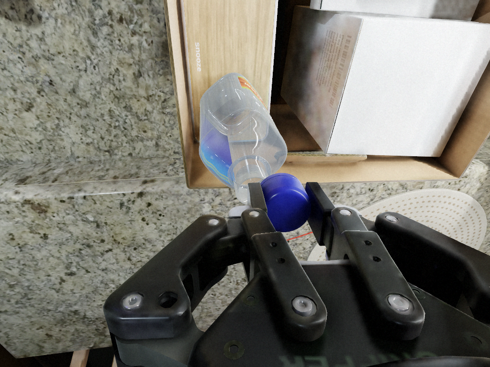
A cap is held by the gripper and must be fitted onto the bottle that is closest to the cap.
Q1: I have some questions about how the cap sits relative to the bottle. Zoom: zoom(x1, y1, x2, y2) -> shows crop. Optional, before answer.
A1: zoom(200, 110, 340, 250)
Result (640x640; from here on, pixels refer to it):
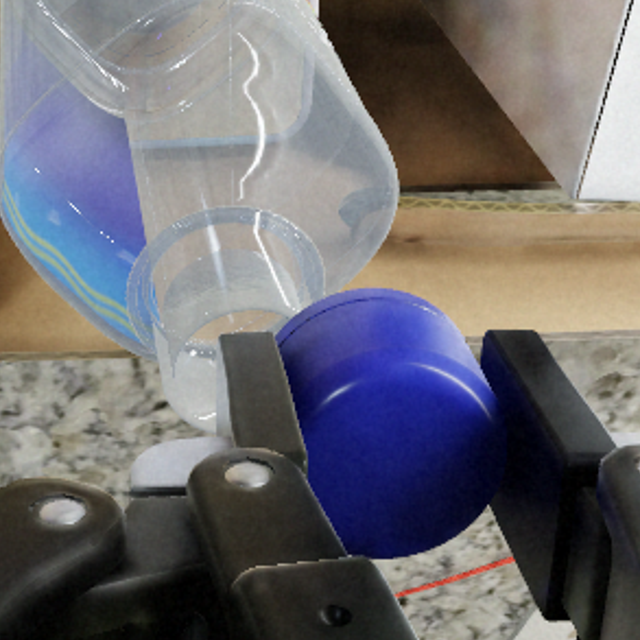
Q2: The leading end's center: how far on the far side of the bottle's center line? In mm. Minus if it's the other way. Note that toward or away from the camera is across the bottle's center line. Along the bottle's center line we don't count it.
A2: -1
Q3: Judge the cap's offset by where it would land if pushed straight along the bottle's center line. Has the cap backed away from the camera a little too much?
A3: No
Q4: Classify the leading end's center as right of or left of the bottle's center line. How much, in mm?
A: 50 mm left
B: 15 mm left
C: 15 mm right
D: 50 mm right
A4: C
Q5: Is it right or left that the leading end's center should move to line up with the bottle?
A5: Left
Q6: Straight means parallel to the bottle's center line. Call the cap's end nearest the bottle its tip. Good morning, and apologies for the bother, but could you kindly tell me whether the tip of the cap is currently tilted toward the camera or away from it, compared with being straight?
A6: Away
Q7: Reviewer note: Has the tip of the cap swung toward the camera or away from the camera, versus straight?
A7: The tip has swung 12° away from the camera.
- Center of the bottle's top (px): [246, 371]
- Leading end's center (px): [364, 388]
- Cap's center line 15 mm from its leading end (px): [383, 440]
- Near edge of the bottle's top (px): [223, 304]
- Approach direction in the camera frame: [-0.13, -0.58, 0.81]
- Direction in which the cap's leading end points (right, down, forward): [-0.05, -0.41, 0.91]
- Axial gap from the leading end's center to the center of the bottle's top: 13 mm
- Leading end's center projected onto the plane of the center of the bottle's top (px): [344, 336]
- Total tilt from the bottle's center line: 12°
